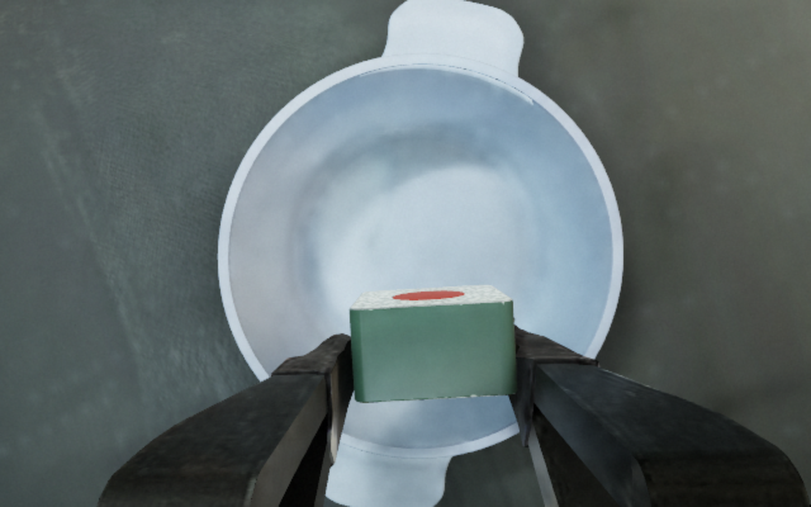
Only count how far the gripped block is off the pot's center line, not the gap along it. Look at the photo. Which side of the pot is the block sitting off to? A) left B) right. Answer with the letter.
B
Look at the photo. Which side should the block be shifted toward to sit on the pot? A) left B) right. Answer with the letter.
A
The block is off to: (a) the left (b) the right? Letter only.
b
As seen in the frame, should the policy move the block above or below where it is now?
Above
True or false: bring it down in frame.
False
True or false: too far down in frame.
True
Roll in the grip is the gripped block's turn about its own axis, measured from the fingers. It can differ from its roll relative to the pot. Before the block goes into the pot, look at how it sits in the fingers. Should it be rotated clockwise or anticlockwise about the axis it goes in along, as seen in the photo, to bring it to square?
It should be rotated clockwise.
